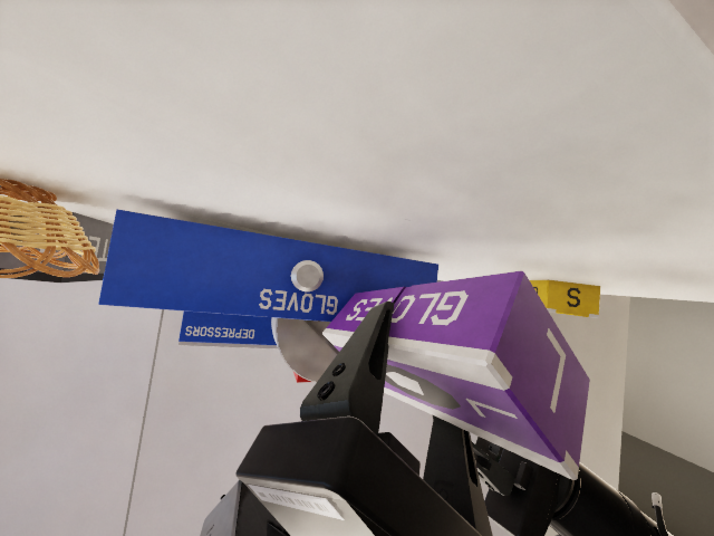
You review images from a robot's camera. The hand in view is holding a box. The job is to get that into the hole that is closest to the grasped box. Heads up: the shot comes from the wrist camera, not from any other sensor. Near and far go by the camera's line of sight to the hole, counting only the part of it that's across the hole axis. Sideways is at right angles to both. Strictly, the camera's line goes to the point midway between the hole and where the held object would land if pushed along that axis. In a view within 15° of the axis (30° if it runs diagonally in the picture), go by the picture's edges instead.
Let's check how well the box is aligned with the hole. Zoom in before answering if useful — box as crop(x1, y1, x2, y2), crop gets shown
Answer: crop(200, 146, 590, 536)
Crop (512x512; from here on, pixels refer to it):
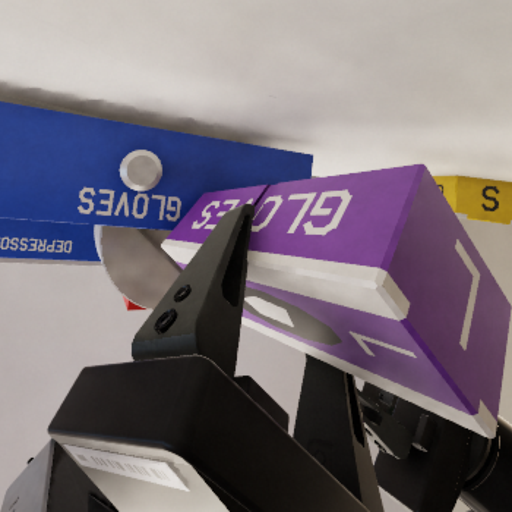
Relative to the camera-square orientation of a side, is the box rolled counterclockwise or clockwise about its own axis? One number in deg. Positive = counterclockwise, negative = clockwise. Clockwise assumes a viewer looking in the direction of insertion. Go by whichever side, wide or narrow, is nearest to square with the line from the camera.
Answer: -32
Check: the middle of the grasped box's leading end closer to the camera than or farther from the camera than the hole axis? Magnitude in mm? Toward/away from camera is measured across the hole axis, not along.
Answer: 1.1 mm farther
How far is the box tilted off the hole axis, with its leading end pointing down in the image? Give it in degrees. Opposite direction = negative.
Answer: 11
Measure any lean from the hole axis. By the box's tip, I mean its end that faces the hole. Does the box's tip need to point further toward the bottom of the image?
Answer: No
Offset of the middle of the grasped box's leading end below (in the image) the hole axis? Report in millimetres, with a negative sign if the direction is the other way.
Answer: 0.0
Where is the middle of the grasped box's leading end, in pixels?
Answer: (217, 254)
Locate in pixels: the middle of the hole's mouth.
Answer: (180, 232)
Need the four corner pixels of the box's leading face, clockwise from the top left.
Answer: (204, 191), (265, 262), (230, 319), (159, 245)
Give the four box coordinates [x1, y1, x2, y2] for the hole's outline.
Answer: [132, 183, 223, 281]
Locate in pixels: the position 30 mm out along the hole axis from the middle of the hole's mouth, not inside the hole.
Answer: (195, 241)
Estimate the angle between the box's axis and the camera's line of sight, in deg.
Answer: 34
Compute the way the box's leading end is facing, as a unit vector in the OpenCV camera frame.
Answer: [-0.52, 0.16, 0.84]
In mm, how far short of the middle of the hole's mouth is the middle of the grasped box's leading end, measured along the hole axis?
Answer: Unclear at this size: probably 56 to 83 mm. A closer look would help.
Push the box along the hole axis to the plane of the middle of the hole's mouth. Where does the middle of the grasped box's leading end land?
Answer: (182, 233)
